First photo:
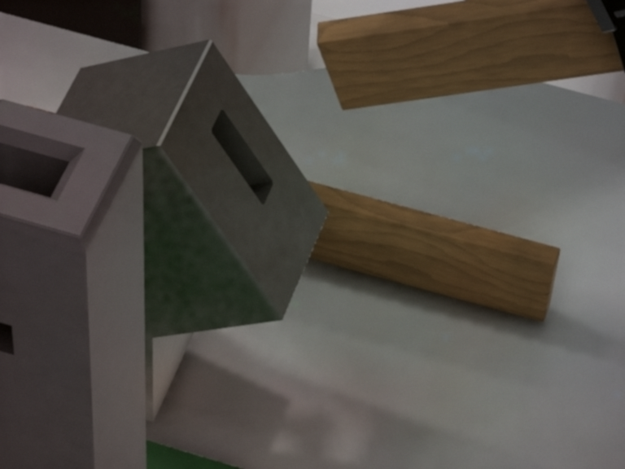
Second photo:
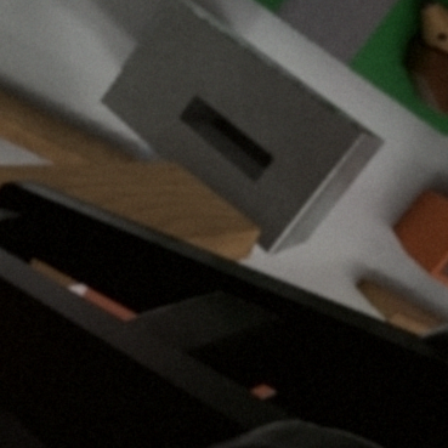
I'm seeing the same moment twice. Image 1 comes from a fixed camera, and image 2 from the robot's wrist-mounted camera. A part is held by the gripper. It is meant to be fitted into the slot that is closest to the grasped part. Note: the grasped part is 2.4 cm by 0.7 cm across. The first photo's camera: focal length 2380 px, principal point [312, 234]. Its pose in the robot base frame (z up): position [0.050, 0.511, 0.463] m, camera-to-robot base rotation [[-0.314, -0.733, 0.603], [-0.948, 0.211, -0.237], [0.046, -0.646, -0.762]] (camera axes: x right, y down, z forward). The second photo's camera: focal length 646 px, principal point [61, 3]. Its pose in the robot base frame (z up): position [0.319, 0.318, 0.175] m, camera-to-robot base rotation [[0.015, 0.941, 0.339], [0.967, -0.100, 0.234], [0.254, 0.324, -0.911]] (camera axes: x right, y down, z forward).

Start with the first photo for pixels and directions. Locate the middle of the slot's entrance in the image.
[242, 157]
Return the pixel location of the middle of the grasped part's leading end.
[329, 67]
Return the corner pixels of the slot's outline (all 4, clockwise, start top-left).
[221, 107], [273, 182], [263, 206], [210, 131]
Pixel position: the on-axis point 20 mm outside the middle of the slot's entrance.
[313, 144]
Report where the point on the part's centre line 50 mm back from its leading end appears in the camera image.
[548, 35]
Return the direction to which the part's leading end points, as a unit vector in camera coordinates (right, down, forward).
[-0.97, 0.13, 0.22]
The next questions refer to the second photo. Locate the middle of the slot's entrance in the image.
[224, 136]
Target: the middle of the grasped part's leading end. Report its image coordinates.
[210, 208]
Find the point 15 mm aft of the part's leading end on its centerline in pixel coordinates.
[156, 212]
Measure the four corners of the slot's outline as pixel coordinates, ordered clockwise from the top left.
[195, 93], [275, 157], [255, 183], [177, 117]
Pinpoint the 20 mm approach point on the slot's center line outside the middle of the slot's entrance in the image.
[195, 132]
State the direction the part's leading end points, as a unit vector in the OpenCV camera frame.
[0.79, 0.14, 0.59]
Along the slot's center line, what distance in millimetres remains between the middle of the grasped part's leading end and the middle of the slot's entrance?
30.1 mm
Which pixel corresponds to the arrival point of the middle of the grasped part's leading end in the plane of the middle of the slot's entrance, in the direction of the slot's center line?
[253, 203]
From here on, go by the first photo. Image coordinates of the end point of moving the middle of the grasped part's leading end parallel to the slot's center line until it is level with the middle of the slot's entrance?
[222, 89]
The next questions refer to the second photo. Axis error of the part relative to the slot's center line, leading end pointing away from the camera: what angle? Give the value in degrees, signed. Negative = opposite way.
-21
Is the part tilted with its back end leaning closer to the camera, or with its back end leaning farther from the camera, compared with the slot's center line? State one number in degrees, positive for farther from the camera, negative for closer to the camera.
21
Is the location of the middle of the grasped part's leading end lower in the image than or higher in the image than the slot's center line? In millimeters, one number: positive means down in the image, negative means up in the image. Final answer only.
15.4
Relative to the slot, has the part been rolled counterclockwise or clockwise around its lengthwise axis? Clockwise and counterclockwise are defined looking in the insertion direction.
counterclockwise
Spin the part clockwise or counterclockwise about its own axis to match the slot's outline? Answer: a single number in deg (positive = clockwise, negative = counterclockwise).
10
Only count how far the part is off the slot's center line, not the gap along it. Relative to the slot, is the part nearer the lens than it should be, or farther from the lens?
Nearer
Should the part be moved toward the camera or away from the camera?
away from the camera
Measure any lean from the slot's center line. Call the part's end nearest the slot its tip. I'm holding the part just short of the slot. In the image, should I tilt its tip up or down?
Down
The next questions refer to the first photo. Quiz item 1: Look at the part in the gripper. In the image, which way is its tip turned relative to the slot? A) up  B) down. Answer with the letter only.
A
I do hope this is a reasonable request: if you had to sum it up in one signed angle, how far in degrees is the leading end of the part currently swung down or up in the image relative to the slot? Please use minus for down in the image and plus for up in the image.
+3°
